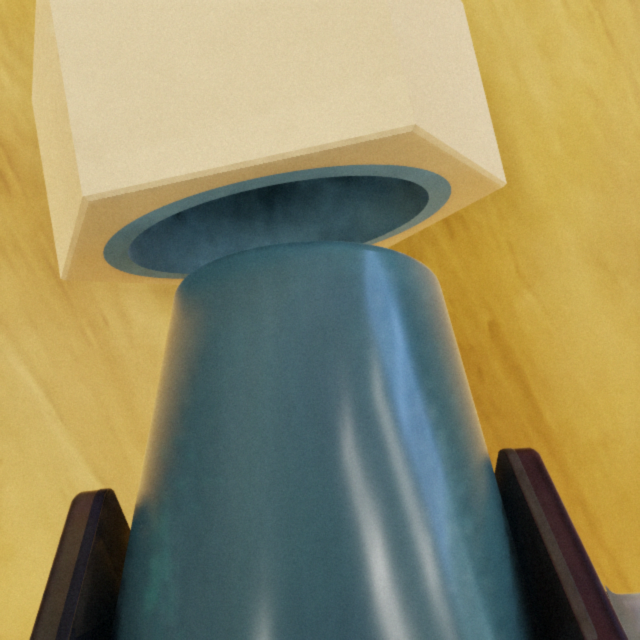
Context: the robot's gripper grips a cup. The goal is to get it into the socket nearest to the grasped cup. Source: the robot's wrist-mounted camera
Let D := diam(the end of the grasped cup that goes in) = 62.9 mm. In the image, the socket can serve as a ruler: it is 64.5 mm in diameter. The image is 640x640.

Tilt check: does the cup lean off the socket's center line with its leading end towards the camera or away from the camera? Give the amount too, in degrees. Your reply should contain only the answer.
13° away

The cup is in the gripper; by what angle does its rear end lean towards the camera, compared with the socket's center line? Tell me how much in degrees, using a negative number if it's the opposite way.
13

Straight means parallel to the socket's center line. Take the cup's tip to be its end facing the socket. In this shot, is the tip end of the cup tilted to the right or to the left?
It's tilted to the right.

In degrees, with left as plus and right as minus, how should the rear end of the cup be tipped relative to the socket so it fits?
-8°

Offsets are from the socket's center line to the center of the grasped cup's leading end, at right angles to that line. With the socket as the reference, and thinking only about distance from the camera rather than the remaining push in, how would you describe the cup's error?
Closer to the camera than the target

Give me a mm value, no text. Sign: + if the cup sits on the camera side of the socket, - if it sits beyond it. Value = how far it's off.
2.1

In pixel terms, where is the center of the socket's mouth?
(281, 234)

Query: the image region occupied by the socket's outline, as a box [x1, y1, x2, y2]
[128, 175, 427, 273]

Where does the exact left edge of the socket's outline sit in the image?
(135, 263)

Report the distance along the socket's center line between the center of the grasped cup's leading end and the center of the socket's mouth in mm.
14.5 mm

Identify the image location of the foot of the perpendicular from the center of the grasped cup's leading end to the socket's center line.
(294, 299)

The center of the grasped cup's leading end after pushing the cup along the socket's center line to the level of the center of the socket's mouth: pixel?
(294, 229)

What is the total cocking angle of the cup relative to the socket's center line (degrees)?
15
